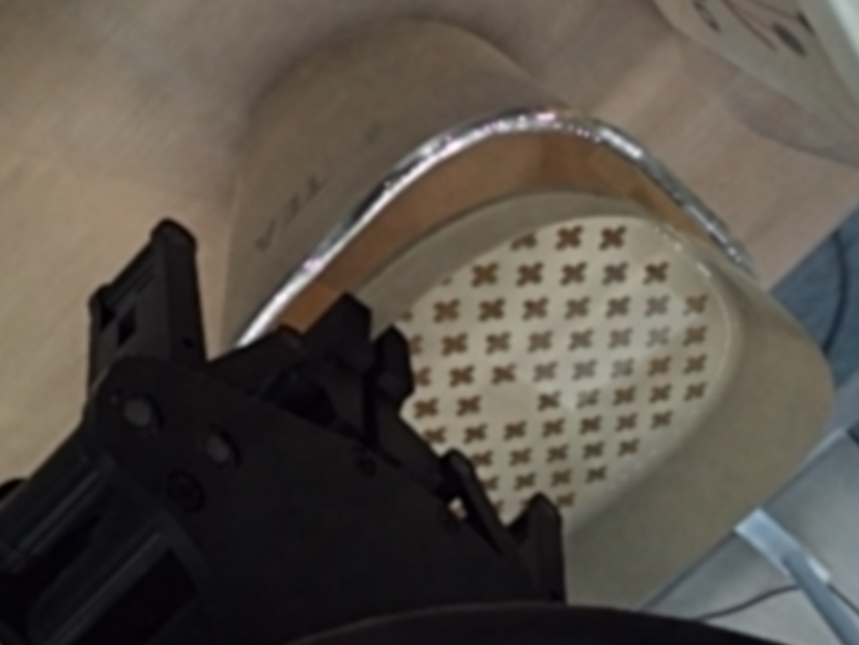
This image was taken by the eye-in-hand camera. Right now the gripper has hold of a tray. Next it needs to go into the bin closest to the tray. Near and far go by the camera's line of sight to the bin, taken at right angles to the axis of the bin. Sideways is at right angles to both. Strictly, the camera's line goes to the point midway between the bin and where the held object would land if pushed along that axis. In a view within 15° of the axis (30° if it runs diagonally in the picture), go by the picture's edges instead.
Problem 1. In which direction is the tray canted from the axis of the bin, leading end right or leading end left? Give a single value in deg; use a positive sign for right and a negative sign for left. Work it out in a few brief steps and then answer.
Leading end at (507, 398)
20 mm back along its center line: (534, 464)
If it were straight, that would be at (536, 459)
The difference has a component of 3.9 px left
At about 4.24 px/mm, that's 3.9 / 4.24 = 0.9 mm
Its rear end leans asin(0.9 / 20) = 3° that way, so its leading end points right
=> 3
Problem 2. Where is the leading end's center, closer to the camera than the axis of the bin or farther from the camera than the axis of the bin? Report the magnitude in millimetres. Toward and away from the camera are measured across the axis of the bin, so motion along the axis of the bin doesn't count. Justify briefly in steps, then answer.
Leading end at (507, 398), bin at (507, 387)
Gap along the axis ≈ 9.5 mm
Pushed straight in, it lands at (495, 373)
Its miss has a component of 17.3 px closer to the camera
Scale that way ≈ 2.69 px/mm
Offset = 17.3 / 2.69 = 6.4 mm
=> Closer, 6.4 mm
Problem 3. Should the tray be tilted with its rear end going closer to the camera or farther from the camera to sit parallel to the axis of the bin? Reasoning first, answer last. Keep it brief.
Leading end at (507, 398)
20 mm back along its center line: (534, 464)
If it were straight, that would be at (536, 459)
The difference has a component of 4.5 px farther from the camera
At about 2.86 px/mm, that's 4.5 / 2.86 = 1.6 mm
Its rear end leans asin(1.6 / 20) = 5° that way, so its leading end points closer to the camera
=> Closer
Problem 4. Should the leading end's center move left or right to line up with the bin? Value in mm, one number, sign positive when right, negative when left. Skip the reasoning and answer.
1.3
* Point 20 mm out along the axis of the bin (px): (534, 442)
